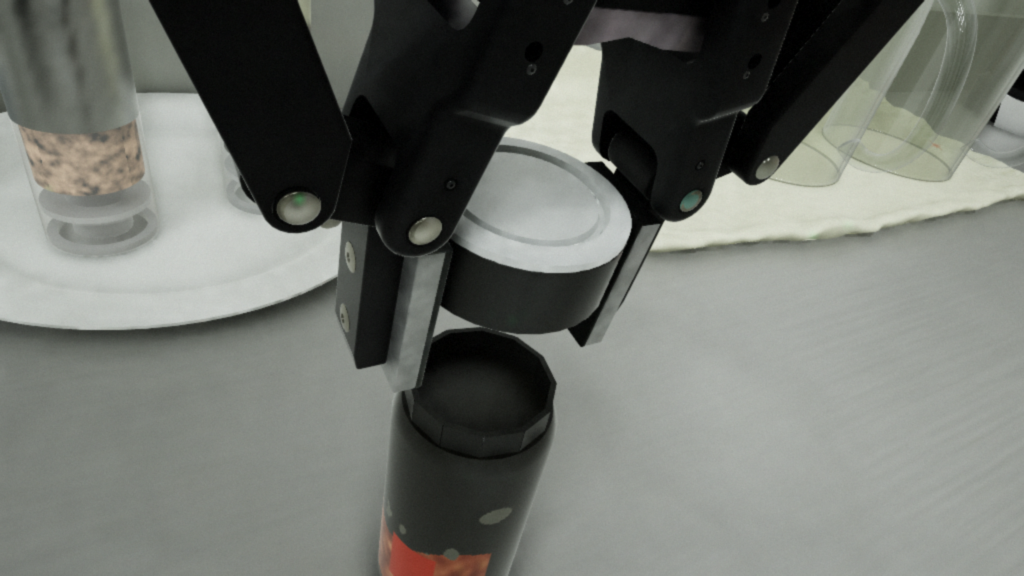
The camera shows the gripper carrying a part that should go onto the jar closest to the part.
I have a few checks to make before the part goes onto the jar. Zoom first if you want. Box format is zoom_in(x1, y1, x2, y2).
zoom_in(370, 150, 740, 520)
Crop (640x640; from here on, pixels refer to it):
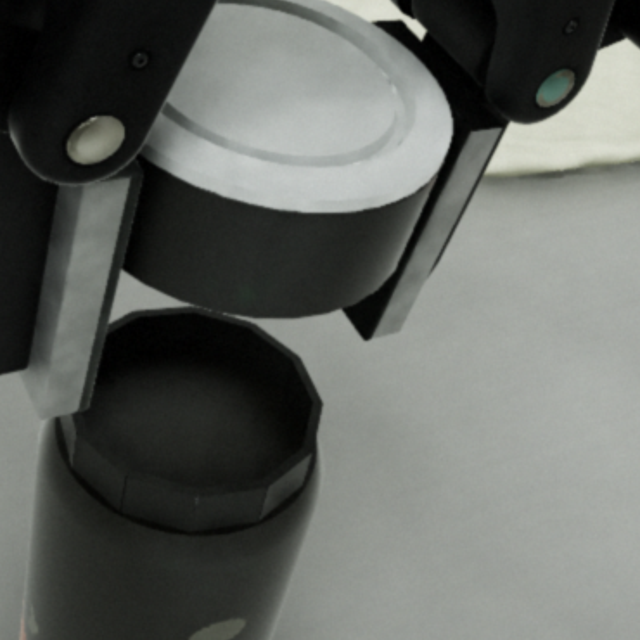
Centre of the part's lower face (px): (236, 191)
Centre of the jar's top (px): (195, 392)
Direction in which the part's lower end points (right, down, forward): [-0.23, 0.73, 0.64]
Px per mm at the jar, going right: 7.3
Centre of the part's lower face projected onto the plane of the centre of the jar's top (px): (193, 394)
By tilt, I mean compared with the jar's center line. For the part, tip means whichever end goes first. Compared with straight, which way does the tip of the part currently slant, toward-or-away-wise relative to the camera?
Away from the camera
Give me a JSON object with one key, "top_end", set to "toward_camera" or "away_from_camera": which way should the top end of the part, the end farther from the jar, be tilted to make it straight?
{"top_end": "away_from_camera"}
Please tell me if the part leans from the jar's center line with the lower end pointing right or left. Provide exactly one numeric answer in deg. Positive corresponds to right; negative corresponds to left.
-4
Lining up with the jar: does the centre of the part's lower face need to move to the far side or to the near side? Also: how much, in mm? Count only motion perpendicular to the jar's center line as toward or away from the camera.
0 mm
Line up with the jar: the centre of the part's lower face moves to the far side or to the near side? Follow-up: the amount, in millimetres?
0 mm
